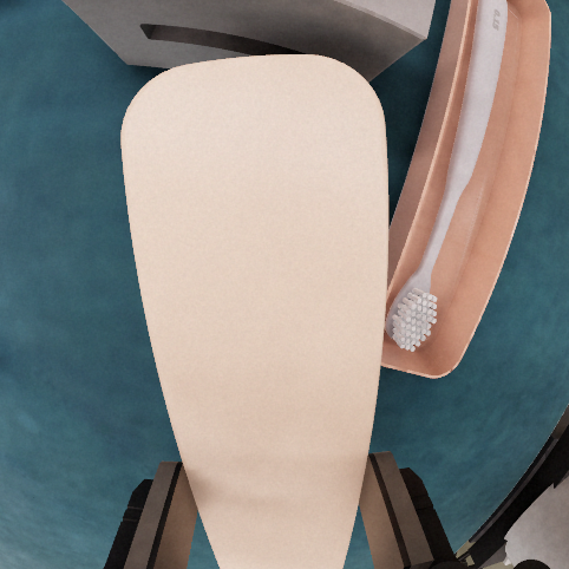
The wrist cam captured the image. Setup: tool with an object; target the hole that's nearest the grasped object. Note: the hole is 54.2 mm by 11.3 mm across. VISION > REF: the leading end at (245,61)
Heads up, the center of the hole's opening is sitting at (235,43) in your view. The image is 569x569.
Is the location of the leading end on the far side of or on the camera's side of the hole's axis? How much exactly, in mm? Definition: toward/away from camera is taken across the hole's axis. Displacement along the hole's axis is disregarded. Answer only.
27.1 mm to the camera's side

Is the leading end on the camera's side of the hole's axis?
yes

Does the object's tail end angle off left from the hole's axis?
no

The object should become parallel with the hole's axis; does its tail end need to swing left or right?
left

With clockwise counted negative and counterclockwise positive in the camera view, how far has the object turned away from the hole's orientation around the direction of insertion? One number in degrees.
+4.1°

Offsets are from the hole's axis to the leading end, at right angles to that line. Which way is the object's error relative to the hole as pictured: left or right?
Right

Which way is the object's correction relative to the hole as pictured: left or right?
Left
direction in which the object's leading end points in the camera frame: [-0.07, -0.91, -0.41]
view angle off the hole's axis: 64.7°
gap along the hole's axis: 16.2 mm
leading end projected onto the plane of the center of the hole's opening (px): (269,1)
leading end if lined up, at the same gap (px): (218,92)
